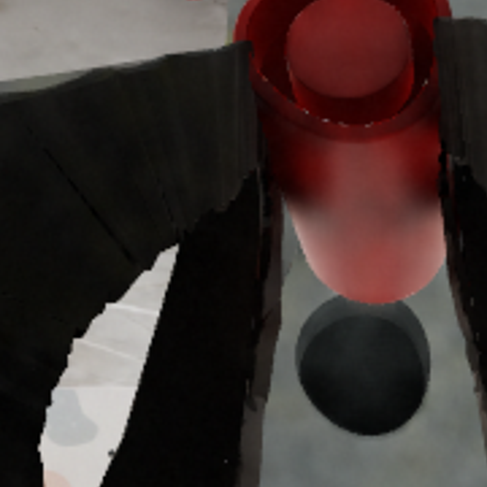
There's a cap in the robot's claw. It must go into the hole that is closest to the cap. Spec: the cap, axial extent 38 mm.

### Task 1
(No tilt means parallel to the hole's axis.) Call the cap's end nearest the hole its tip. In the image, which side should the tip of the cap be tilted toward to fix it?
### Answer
Left

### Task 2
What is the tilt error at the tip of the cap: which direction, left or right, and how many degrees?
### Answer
Right, 4.4°

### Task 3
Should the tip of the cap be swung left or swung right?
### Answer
It should be swung left.

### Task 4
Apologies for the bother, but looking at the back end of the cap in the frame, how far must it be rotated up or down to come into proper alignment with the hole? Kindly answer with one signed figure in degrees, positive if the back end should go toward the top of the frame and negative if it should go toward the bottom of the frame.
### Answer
-4.0°
